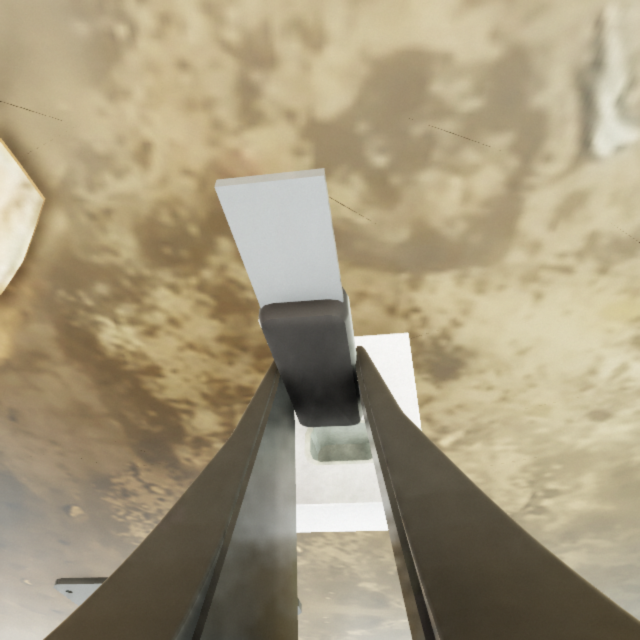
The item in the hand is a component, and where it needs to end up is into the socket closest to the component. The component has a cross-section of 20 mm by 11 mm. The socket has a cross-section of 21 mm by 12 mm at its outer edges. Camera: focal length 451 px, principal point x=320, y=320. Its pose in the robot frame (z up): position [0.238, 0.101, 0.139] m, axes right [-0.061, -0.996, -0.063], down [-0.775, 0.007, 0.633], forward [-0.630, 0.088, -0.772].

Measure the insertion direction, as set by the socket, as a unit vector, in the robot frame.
[-0.97, -0.07, -0.23]
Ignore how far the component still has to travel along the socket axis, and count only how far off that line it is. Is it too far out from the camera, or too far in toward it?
Too far out from the camera, 8 mm.
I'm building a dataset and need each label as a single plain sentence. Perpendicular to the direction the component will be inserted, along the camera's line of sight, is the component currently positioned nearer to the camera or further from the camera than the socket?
It is positioned further from the camera.
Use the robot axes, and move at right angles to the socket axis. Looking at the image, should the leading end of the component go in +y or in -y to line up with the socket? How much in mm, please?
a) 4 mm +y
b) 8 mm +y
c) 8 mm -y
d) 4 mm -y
d
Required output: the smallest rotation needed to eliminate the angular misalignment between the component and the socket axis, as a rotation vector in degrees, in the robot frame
[0, 0, 0]
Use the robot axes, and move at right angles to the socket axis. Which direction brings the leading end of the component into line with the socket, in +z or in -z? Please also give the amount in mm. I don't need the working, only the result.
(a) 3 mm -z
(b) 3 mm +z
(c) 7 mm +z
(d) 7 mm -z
c
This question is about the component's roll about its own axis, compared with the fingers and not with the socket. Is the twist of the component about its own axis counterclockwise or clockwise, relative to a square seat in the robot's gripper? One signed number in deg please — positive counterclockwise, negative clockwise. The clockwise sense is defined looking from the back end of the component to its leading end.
-6
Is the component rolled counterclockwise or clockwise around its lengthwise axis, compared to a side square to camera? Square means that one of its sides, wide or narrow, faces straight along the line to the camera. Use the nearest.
clockwise
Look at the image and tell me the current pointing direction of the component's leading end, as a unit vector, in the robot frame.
[-0.97, -0.06, -0.23]
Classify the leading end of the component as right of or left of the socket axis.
left
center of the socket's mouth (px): x=344, y=441
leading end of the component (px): x=331, y=413
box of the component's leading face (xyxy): [302, 399, 360, 429]
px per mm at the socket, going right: 3.2
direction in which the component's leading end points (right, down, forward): [0.14, 0.61, 0.78]
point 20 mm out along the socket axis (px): x=336, y=412
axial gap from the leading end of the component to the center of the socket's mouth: 5 mm
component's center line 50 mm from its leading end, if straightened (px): x=304, y=314
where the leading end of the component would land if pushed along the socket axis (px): x=333, y=420
